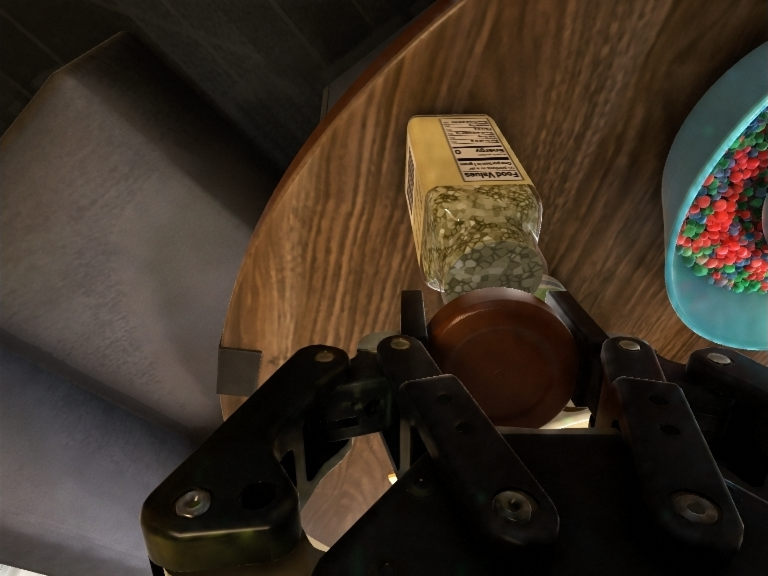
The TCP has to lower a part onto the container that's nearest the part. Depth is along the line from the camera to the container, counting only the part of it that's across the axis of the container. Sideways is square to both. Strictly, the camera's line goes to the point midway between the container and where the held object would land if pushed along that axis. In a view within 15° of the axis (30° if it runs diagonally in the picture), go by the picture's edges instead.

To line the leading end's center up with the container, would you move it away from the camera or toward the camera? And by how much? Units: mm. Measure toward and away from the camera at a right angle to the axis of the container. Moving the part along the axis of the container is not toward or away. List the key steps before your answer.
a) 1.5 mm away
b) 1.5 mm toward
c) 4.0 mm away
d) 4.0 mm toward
Leading end at (492, 356), container at (494, 284)
Gap along the axis ≈ 28.6 mm
Pushed straight on, it lands at (473, 294)
Its miss has a component of 3.3 px away from the camera
Scale that way ≈ 2.14 px/mm
Offset = 3.3 / 2.14 = 1.5 mm
So: b
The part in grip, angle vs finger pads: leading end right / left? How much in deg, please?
1 deg right
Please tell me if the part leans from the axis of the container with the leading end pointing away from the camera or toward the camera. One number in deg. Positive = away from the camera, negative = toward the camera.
22
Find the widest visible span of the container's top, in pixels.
111
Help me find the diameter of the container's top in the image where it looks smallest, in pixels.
78
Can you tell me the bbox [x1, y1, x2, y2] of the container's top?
[440, 240, 548, 322]
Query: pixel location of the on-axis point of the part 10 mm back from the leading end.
(498, 372)
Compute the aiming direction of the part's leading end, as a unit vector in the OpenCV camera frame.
[0.04, -0.33, 0.94]
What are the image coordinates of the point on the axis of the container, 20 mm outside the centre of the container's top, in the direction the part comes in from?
(509, 325)
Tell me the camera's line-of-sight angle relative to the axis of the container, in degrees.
43
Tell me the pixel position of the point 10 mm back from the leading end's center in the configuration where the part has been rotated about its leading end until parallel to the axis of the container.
(501, 382)
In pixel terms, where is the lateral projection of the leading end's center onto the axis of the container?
(517, 345)
